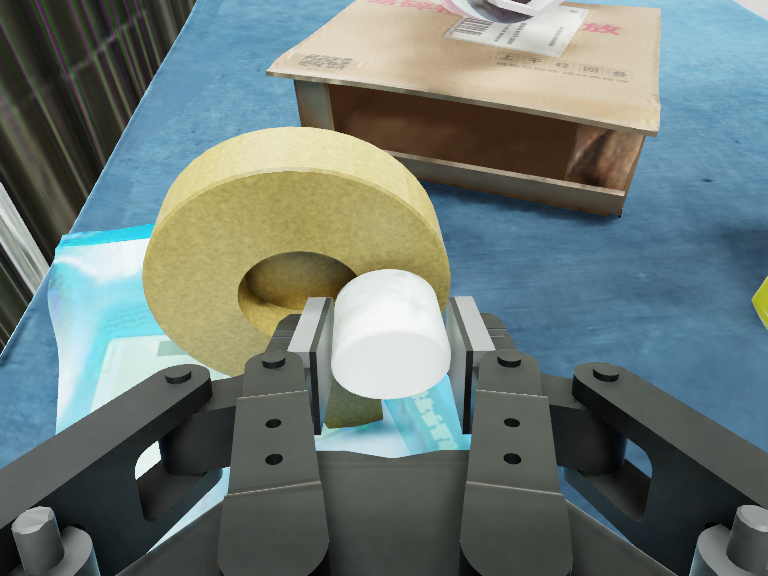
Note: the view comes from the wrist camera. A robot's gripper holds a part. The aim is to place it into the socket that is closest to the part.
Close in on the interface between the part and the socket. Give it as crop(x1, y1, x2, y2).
crop(150, 120, 570, 540)
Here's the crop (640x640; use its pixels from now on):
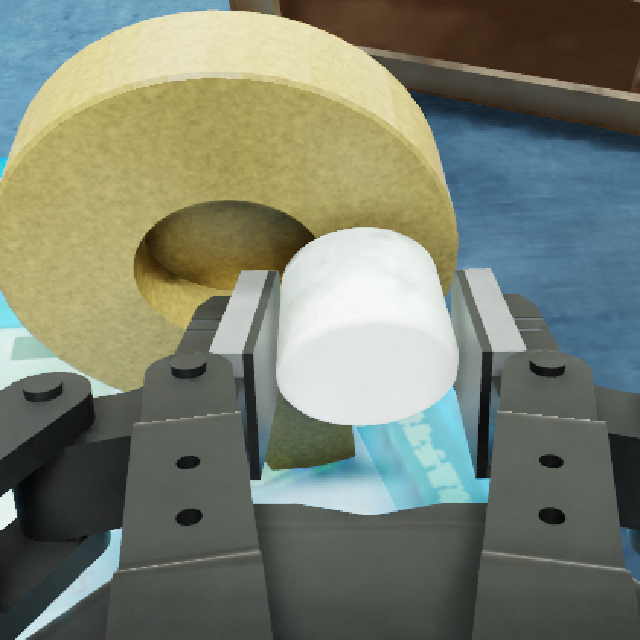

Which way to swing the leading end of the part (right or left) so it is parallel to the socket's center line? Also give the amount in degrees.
left, 1 degree

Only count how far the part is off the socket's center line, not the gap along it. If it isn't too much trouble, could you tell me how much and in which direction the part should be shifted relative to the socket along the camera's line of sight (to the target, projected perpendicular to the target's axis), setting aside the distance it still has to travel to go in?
0.7 mm toward the camera

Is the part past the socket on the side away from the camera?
Yes

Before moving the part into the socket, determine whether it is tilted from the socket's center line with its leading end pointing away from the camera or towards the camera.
towards

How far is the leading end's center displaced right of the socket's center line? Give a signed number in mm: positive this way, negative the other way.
25.4

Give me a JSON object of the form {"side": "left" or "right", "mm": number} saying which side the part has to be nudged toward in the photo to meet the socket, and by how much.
{"side": "left", "mm": 25.4}
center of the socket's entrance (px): (231, 273)
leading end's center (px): (359, 281)
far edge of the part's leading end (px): (357, 330)
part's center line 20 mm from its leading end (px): (367, 361)
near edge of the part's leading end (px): (361, 225)
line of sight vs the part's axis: 48 degrees
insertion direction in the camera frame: [-0.09, -0.69, 0.72]
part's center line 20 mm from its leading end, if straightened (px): (369, 358)
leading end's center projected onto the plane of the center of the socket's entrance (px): (358, 270)
